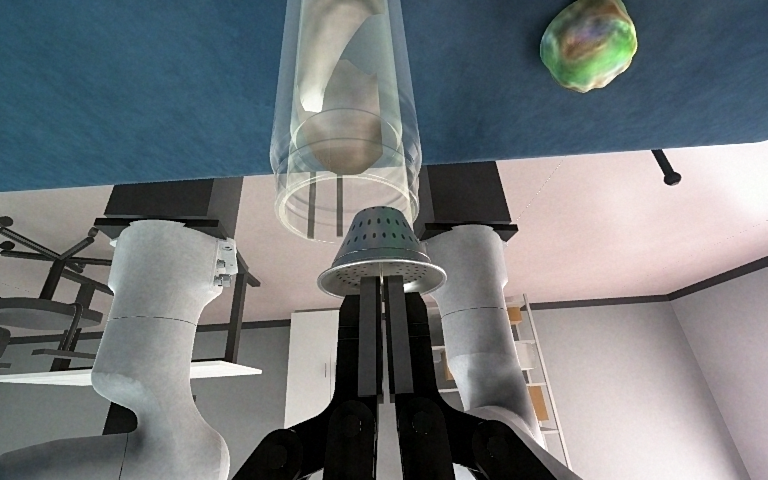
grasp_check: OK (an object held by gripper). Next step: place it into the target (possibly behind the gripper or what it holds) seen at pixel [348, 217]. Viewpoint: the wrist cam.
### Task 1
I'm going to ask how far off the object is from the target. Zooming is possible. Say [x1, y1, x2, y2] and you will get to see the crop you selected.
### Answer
[160, 100, 520, 460]
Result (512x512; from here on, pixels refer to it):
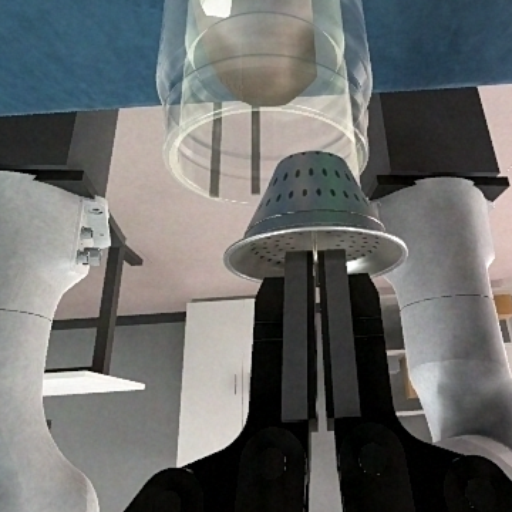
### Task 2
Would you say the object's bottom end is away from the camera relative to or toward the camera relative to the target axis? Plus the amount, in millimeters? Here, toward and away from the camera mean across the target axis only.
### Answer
Away, 1.9 mm
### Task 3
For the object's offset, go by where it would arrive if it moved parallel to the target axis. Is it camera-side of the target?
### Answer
No.
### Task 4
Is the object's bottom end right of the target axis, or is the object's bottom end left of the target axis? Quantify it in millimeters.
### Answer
Right, 12.0 mm
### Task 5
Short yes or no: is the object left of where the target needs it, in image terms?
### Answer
No
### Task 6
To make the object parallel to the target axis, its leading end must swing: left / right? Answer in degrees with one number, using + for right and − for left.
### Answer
-0.9
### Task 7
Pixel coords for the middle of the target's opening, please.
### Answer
[268, 166]
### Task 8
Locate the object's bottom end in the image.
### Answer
[311, 169]
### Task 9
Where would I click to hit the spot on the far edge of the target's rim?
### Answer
[273, 205]
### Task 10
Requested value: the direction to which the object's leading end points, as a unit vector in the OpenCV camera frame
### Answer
[-0.05, -0.90, 0.44]
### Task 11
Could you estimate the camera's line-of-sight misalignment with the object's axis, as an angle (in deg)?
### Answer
60.5°
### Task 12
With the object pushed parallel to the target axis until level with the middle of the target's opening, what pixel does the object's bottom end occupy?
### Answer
[311, 168]
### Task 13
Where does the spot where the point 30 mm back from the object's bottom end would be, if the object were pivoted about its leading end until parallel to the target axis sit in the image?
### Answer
[318, 273]
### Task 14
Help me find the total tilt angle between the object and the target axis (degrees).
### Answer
0.9°
